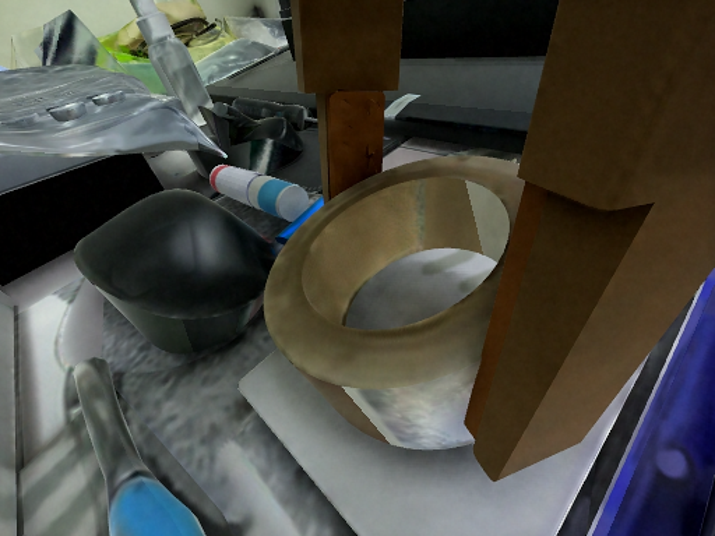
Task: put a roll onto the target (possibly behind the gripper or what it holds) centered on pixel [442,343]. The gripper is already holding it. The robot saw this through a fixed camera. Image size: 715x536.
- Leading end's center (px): (425, 310)
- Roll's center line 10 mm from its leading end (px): (411, 277)
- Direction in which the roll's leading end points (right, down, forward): [0.39, 0.69, 0.61]
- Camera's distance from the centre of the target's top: 8.3 cm
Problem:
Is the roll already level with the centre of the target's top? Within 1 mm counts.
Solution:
No
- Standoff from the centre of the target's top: 11.5 mm
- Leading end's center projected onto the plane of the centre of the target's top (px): (430, 343)
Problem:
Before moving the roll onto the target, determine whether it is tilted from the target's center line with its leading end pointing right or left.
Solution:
Right
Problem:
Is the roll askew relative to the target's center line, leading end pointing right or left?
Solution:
Right
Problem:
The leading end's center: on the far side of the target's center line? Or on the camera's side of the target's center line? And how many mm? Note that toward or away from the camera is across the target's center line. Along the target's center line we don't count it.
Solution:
0.3 mm to the far side
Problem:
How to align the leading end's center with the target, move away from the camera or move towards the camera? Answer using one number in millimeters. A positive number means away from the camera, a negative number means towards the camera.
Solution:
-0.3
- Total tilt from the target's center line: 10°
